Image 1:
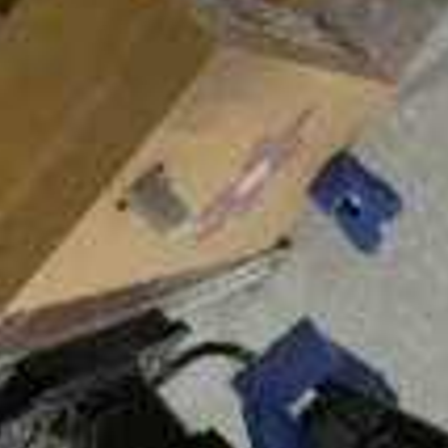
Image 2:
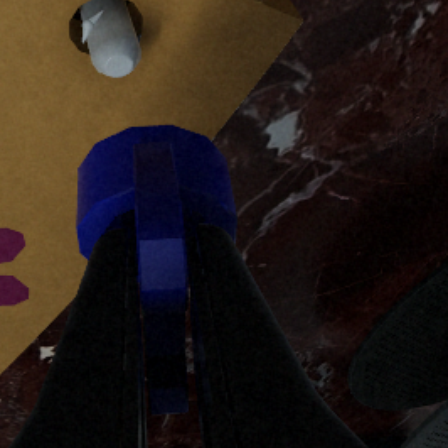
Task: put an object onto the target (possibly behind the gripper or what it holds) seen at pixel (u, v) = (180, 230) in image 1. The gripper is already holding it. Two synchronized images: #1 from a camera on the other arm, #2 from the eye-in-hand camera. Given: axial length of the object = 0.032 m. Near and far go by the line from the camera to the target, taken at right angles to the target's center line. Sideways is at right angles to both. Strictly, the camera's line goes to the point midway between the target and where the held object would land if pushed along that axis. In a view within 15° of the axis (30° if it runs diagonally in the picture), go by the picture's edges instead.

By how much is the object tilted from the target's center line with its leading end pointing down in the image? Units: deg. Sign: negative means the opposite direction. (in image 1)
-5

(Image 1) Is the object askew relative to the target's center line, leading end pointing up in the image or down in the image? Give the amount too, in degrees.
Up, 5 deg

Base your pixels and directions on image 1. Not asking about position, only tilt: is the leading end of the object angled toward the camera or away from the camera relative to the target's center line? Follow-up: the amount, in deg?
Toward, 7 deg

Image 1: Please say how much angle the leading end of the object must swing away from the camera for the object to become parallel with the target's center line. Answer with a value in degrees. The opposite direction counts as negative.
7

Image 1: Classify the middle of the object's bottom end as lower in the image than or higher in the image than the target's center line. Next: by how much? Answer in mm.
Lower, 3.2 mm

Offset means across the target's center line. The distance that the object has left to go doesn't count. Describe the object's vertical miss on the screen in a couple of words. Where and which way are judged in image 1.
Too far down

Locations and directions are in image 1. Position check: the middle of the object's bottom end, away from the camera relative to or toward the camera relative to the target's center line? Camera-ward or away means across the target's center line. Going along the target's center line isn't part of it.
Toward
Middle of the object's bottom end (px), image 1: [266, 347]
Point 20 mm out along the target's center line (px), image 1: [241, 296]
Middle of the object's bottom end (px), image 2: [152, 175]
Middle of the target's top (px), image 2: [119, 66]
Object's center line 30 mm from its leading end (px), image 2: [165, 347]
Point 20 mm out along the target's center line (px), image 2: [140, 139]
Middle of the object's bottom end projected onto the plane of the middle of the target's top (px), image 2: [116, 49]
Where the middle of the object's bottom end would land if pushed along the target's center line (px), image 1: [168, 239]
